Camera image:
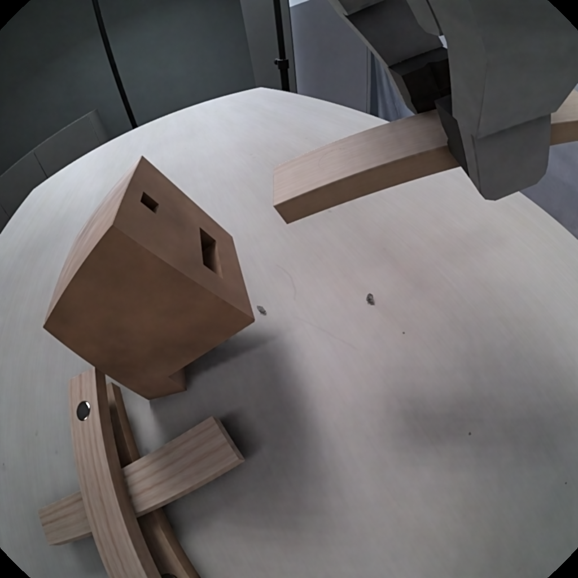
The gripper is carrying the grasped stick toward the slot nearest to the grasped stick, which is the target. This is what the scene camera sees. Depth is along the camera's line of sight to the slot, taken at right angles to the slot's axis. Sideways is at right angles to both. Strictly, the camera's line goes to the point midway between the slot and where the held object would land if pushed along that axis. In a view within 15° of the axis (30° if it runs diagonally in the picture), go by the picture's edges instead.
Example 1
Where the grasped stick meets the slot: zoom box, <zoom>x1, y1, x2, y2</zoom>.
<zoom>110, 50, 460, 400</zoom>
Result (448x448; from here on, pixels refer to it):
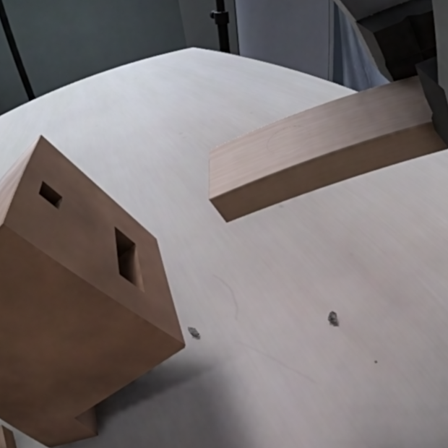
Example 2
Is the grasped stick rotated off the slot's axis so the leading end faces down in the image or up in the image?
up
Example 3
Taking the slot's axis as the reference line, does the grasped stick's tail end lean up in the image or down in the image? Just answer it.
down
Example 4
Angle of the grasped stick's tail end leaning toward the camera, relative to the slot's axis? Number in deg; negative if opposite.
15
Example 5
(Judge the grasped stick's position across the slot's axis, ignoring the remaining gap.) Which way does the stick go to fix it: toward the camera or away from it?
Away from the camera, 3.8 mm.
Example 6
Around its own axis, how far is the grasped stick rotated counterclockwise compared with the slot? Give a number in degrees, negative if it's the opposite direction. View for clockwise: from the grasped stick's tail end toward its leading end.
0
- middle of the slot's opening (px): [128, 257]
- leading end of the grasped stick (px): [217, 184]
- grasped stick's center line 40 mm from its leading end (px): [400, 118]
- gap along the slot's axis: 27.0 mm
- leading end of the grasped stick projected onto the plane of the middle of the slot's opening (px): [120, 257]
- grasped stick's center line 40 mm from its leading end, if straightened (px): [368, 89]
